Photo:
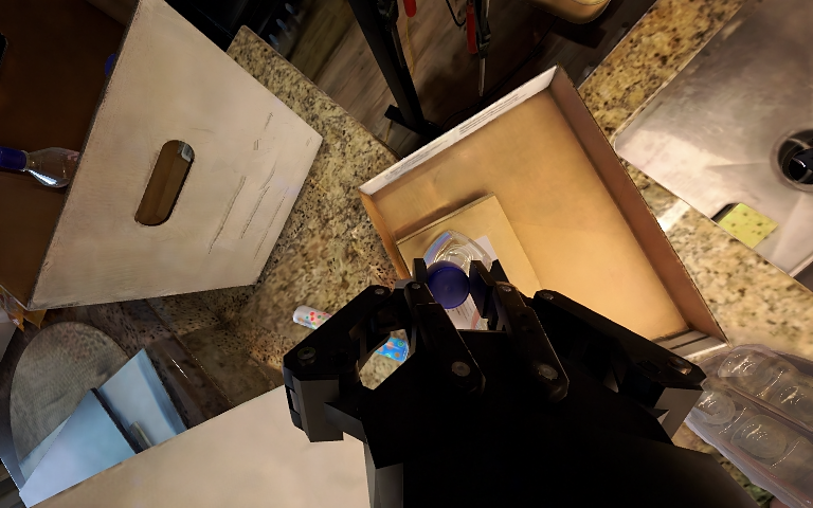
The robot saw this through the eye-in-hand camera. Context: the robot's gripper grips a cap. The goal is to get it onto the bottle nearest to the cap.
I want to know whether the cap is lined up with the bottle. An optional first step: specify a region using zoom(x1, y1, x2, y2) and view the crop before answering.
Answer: zoom(390, 230, 500, 340)
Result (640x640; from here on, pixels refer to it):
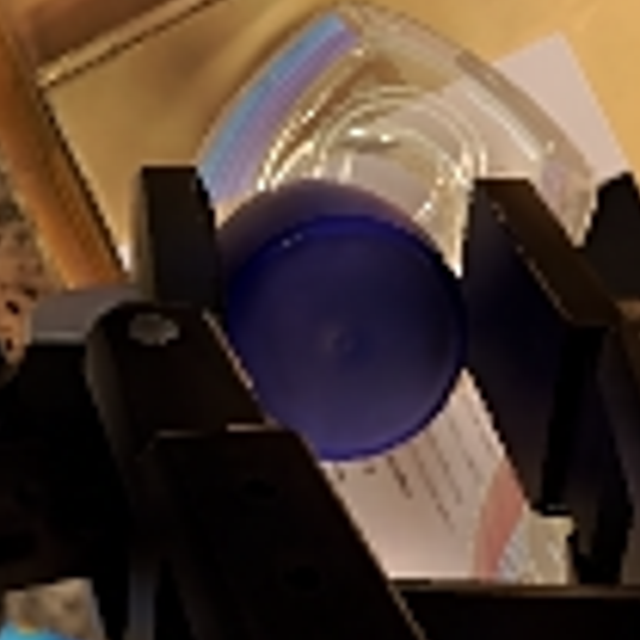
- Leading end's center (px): (312, 292)
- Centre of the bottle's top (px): (360, 238)
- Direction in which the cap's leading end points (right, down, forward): [-0.02, -0.16, 0.99]
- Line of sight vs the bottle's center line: 6 deg
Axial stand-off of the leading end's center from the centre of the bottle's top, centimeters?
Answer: Can't tell exactly from nearly end-on: probably 0.3 to 2.5 cm. A look from the side would help.
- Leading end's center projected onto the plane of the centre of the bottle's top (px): (323, 275)
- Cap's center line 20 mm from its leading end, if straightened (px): (297, 315)
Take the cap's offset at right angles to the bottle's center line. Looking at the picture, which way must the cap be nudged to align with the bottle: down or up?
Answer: Up
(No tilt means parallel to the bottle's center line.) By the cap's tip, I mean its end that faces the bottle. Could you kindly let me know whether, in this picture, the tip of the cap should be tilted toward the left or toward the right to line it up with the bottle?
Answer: The tip should be tilted toward the right.
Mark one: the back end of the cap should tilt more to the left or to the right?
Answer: left
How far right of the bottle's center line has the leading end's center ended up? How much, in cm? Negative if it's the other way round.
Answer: -0.5
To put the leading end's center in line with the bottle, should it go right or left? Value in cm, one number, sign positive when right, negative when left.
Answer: 0.5
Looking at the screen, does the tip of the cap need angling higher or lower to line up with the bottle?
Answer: Lower
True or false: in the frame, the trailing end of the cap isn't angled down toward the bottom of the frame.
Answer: False
